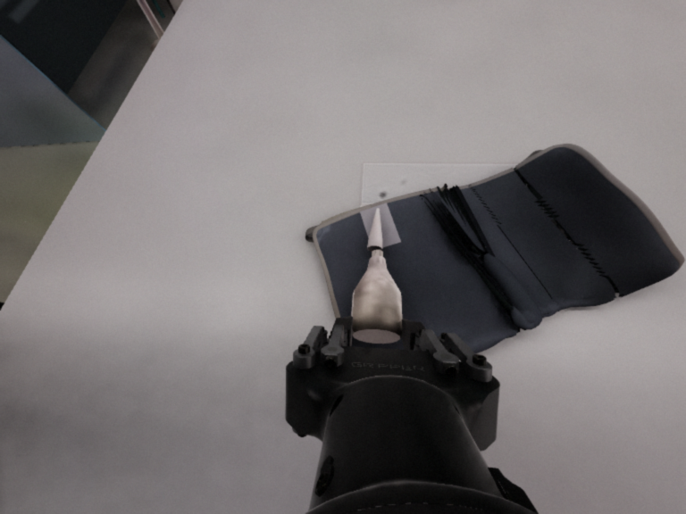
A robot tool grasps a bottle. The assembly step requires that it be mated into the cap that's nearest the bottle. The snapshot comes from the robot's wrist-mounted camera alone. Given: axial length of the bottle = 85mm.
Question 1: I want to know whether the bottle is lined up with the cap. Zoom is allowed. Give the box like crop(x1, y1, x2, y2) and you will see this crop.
crop(330, 220, 430, 320)
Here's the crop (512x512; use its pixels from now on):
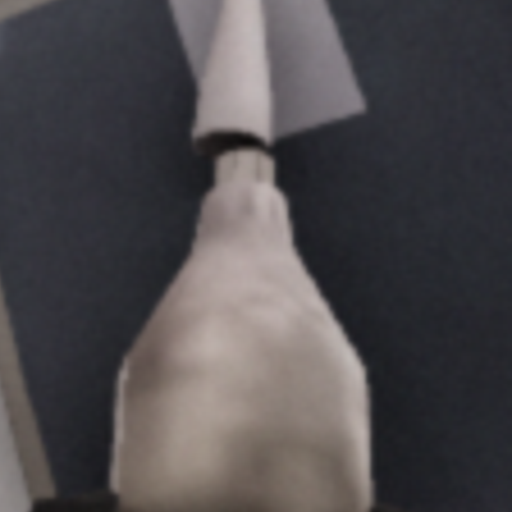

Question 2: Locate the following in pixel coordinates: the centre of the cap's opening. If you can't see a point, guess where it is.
(230, 147)

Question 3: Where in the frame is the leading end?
(245, 166)

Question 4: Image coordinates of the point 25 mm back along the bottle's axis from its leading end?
(243, 275)

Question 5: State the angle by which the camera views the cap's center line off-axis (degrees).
62

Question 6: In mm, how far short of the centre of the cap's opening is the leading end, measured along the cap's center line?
5.4 mm

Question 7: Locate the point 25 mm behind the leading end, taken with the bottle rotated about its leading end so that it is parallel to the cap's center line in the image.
(236, 283)

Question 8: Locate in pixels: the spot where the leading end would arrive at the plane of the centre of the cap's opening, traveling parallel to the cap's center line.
(247, 141)

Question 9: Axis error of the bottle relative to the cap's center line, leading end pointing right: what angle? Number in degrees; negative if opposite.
-3

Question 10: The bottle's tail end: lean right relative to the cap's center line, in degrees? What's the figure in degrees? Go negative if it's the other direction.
+3

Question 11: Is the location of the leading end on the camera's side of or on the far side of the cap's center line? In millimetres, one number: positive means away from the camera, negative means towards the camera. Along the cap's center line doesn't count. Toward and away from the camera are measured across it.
-2.8

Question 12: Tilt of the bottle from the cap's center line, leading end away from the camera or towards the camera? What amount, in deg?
8 degrees away
